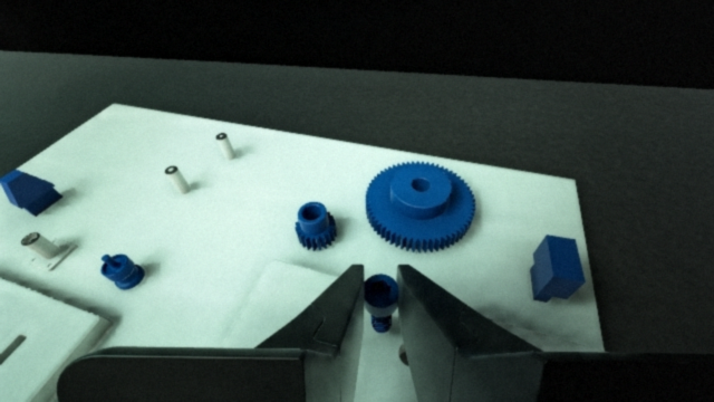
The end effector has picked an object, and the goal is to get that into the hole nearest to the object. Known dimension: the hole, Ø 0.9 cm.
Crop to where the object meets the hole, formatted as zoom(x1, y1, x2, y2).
zoom(310, 272, 440, 402)
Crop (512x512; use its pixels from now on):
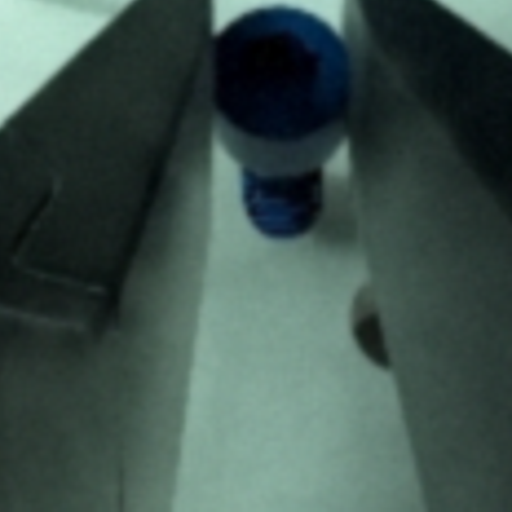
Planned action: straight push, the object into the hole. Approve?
Not yet. Shift the object 12.7 mm to the right and 7.0 mm nearer to the camera. Then slide it straight in.
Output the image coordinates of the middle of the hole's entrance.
[397, 320]
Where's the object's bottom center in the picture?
[282, 199]
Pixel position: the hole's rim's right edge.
[444, 329]
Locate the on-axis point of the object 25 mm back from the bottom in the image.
[279, 84]
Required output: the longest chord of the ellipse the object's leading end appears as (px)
81 px
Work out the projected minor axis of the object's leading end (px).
77 px
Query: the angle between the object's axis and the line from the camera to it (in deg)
21.5°
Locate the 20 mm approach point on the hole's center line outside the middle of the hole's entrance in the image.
[415, 253]
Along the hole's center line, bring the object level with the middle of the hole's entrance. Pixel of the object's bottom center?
[282, 223]
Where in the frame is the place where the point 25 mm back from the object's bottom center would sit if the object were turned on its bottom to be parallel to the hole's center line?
[284, 93]
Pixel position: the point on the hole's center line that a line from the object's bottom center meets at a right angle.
[403, 299]
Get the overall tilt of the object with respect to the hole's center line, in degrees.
2.1°
